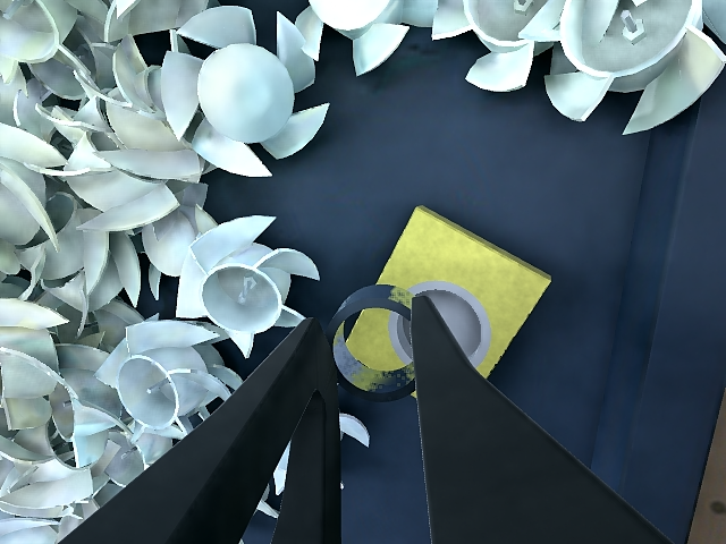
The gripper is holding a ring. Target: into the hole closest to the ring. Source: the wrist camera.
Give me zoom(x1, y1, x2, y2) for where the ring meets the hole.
zoom(260, 170, 520, 430)
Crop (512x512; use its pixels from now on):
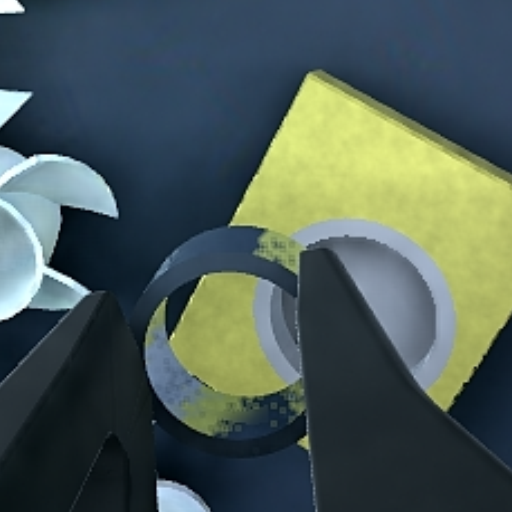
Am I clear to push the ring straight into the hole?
No. Tilt the ring's rear end 11° left, pivoting on its leading end. Shift the ring 6.5 mm right and 9.1 mm down in the image. Then push it straight in.
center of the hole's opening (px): (351, 318)
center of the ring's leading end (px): (243, 321)
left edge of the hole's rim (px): (269, 309)
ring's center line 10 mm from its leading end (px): (233, 353)
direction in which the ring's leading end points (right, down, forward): [0.15, -0.22, 0.96]
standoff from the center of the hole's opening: 33.3 mm
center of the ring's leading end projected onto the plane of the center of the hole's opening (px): (310, 255)
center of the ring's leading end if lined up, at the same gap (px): (295, 401)
